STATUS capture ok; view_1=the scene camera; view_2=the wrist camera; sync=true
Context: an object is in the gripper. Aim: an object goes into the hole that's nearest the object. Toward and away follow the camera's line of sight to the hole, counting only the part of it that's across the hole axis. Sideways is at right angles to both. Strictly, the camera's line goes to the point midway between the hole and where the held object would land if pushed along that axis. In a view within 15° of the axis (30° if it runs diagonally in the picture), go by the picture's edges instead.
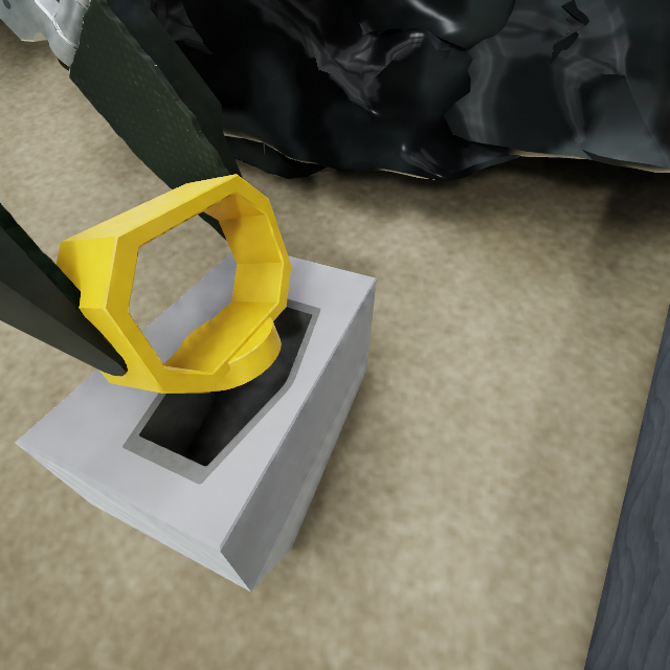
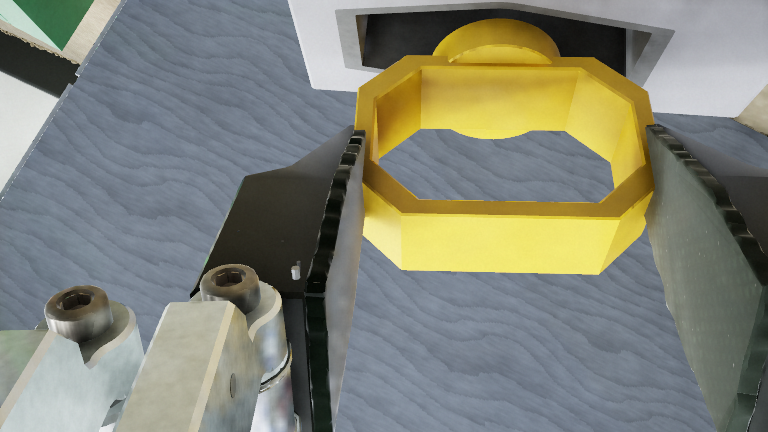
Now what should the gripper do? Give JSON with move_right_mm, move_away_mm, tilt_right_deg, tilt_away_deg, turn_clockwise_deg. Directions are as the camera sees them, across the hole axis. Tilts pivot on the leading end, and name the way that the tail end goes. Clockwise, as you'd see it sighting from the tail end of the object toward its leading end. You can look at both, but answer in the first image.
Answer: {"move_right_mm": 0.1, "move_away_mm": 0.3, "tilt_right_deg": 9, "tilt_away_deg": -15, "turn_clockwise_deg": 0}
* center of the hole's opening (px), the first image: (238, 366)
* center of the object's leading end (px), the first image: (236, 357)
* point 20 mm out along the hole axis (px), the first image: (222, 308)
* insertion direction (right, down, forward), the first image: [-0.01, 0.70, 0.71]
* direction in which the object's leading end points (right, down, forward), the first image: [0.24, 0.80, 0.56]
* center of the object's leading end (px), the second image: (494, 68)
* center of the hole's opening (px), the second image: (496, 50)
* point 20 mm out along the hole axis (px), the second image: (491, 150)
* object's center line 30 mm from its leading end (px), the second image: (501, 199)
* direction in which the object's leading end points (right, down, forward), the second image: [0.04, -0.82, 0.57]
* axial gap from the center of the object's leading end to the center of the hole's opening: 3.6 mm
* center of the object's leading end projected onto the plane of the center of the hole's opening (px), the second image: (495, 51)
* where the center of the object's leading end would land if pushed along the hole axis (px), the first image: (238, 367)

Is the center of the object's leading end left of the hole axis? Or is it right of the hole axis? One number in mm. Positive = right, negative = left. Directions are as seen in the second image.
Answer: -0.3

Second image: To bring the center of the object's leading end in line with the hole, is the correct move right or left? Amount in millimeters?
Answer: right, 0.3 mm
